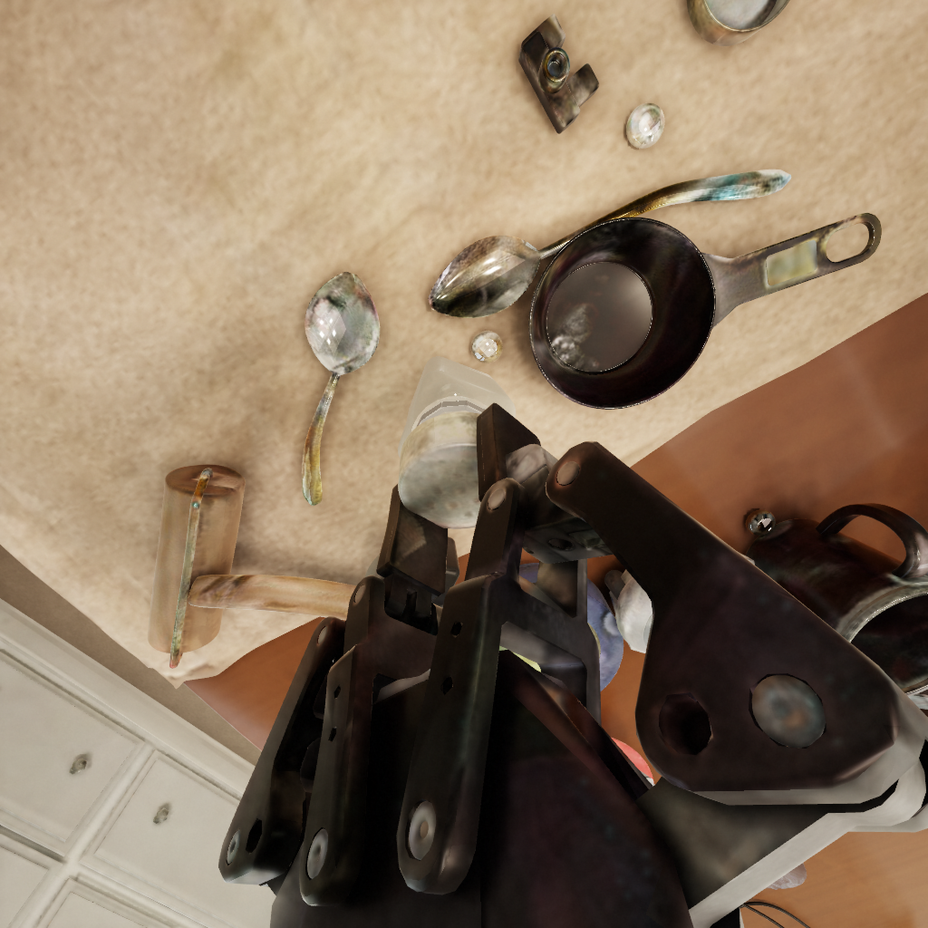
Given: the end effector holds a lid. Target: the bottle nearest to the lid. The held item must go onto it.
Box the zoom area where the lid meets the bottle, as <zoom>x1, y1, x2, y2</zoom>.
<zoom>340, 350, 560, 570</zoom>
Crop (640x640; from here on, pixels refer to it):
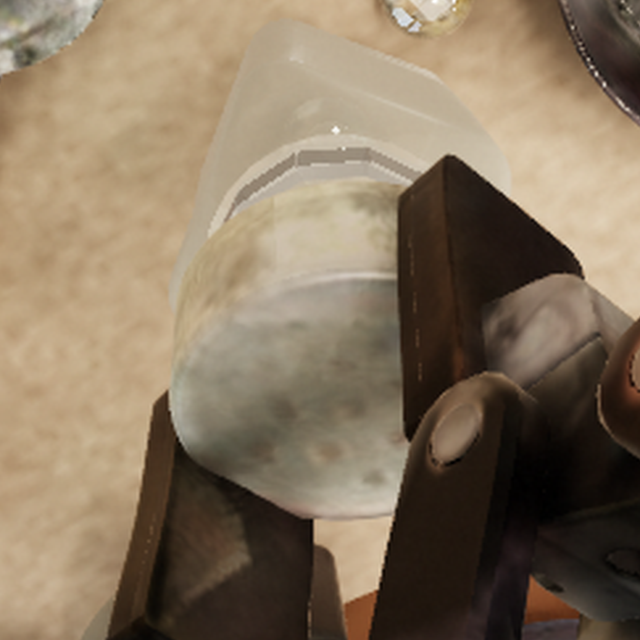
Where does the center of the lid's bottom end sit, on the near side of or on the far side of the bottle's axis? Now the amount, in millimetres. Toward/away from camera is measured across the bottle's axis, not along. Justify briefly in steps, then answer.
Leading end at (346, 312), bottle at (342, 295)
Gap along the axis ≈ 11.5 mm
Pushed straight on, it lands at (344, 283)
Its miss has a component of 11.4 px to the near side
Scale that way ≈ 7.46 px/mm
Offset = 11.4 / 7.46 = 1.5 mm
Answer: near side, 1.5 mm
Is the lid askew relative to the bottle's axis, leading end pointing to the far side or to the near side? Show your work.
If it were straight, the lid would be seen about 19° from end-on
It's seen about 44° from end-on
Its tail end leans 44 - 19 = 25° to the far side, so its leading end points to the near side
Answer: near side
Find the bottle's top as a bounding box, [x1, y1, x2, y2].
[205, 160, 477, 421]
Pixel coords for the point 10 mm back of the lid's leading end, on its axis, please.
(351, 373)
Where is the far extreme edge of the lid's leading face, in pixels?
(357, 424)
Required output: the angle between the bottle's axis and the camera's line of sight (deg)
18 degrees
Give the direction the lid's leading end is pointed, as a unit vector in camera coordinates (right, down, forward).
[-0.06, -0.71, 0.70]
